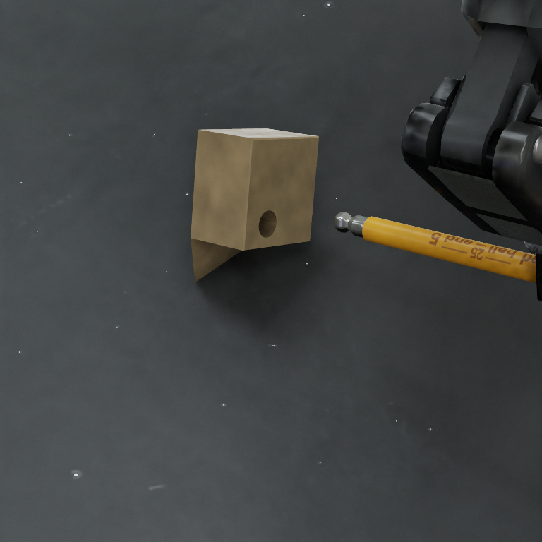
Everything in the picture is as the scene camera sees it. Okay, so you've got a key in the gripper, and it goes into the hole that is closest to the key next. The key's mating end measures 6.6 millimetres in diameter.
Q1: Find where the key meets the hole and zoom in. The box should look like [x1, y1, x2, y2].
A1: [210, 110, 410, 310]
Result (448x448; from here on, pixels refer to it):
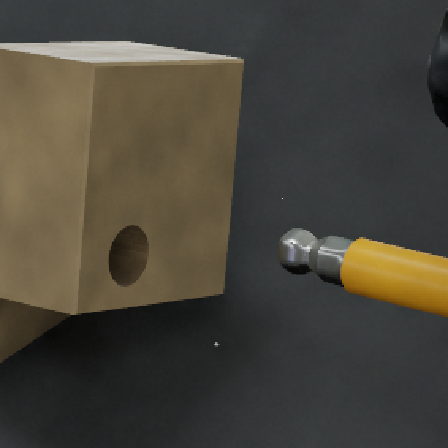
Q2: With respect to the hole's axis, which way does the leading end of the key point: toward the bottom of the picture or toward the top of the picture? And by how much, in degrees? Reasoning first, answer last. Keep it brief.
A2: Leading end at (285, 248)
20 mm back along its center line: (407, 278)
If it were straight, that would be at (403, 272)
The difference has a component of 4.6 px toward the bottom of the picture
At about 7.38 px/mm, that's 4.6 / 7.38 = 0.6 mm
Its tail end leans asin(0.6 / 20) = 2° that way, so its leading end points toward the top of the picture
So: Up, 2°
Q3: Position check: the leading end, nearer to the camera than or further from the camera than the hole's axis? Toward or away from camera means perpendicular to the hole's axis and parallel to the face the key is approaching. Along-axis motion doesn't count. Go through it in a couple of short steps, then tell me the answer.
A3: Leading end at (285, 248), hole at (128, 255)
Gap along the axis ≈ 31.1 mm
Pushed straight in, it lands at (117, 214)
Its miss has a component of 19.6 px nearer to the camera
Scale that way ≈ 4.25 px/mm
Offset = 19.6 / 4.25 = 4.6 mm
So: Nearer
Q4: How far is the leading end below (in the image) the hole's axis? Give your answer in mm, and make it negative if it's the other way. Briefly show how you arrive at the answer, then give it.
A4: Leading end at (285, 248), hole at (128, 255)
Gap along the axis ≈ 31.1 mm
Pushed straight in, it lands at (117, 214)
Its miss has a component of 38.6 px toward the top of the picture
Scale that way ≈ 6.75 px/mm
Offset = 38.6 / 6.75 = 5.7 mm
So: -5.7
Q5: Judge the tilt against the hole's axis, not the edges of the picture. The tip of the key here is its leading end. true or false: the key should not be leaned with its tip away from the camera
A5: false
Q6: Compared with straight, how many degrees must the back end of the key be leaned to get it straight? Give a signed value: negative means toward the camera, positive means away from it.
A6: -4°
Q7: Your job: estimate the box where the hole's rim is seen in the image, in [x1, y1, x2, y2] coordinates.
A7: [108, 225, 148, 286]
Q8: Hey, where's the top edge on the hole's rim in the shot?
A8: (135, 225)
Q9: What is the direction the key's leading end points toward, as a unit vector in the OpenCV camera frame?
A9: [-0.80, -0.23, 0.55]
